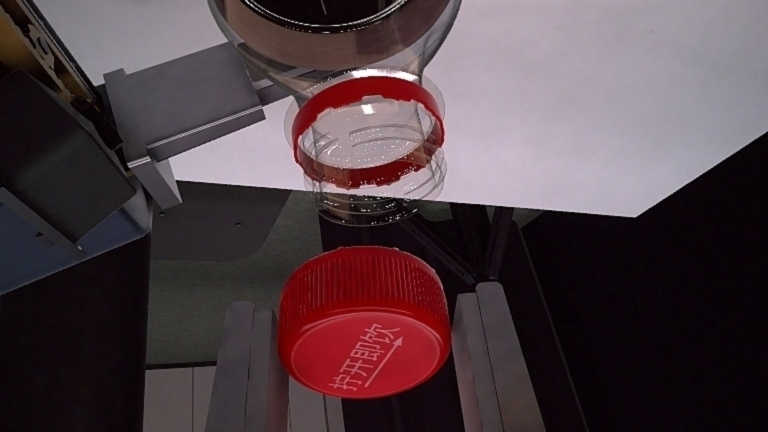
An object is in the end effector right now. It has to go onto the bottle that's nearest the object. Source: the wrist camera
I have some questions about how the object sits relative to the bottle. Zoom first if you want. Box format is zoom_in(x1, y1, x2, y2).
zoom_in(160, 60, 530, 430)
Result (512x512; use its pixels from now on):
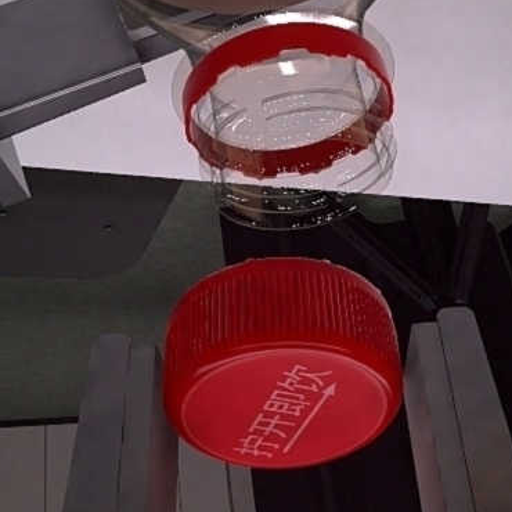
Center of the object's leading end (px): (280, 332)
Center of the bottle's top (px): (303, 186)
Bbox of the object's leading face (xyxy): [168, 254, 391, 395]
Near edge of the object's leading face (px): (267, 255)
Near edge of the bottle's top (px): (297, 134)
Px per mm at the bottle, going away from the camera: 3.7
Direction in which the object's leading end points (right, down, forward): [-0.07, -0.68, 0.73]
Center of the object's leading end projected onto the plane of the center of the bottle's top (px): (263, 220)
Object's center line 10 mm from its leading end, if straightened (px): (292, 406)
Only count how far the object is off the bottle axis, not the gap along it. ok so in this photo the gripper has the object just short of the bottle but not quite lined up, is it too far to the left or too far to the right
too far to the left
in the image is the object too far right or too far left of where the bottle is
too far left
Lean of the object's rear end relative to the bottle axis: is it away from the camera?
No
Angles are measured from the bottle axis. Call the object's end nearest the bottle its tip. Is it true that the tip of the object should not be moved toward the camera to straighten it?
No
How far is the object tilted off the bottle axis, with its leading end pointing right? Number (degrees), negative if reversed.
4
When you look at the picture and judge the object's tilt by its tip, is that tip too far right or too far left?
The tip is too far right.
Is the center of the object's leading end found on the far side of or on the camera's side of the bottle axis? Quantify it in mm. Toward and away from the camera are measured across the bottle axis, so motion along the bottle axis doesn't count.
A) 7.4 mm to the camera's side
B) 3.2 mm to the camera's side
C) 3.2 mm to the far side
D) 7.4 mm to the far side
D
